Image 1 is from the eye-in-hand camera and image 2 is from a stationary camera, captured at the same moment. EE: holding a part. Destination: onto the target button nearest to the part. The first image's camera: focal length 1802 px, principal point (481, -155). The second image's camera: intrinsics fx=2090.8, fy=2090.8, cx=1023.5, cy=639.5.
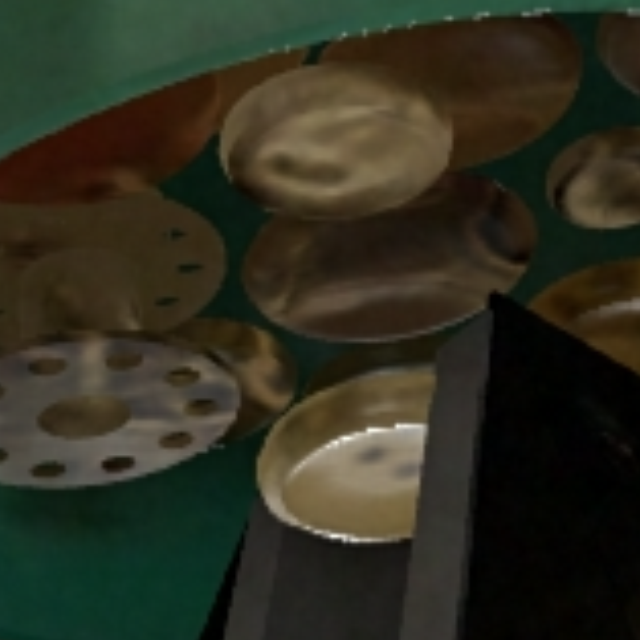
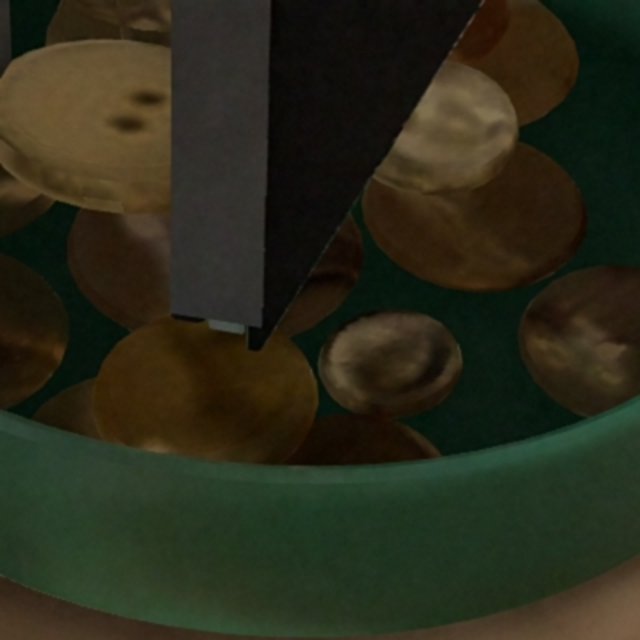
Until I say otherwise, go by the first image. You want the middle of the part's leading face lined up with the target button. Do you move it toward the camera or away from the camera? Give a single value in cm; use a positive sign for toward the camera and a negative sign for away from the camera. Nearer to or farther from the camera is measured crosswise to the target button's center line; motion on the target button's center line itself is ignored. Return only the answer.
0.55

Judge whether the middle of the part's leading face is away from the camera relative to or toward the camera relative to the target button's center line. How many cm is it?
away, 0.55 cm

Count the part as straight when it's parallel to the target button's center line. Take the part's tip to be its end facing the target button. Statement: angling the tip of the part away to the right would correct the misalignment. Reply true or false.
false

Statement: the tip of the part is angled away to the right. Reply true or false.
true

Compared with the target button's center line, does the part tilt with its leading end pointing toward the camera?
no
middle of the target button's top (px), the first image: (393, 272)
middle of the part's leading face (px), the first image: (391, 432)
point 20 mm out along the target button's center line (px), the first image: (434, 529)
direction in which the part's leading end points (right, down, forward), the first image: [-0.09, -0.68, 0.73]
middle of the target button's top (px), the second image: (217, 237)
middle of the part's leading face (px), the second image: (128, 148)
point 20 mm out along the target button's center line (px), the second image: (198, 39)
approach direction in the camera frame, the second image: [-0.23, 0.59, 0.77]
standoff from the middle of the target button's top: 0.99 cm
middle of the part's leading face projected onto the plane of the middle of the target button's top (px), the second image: (140, 243)
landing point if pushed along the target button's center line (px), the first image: (373, 312)
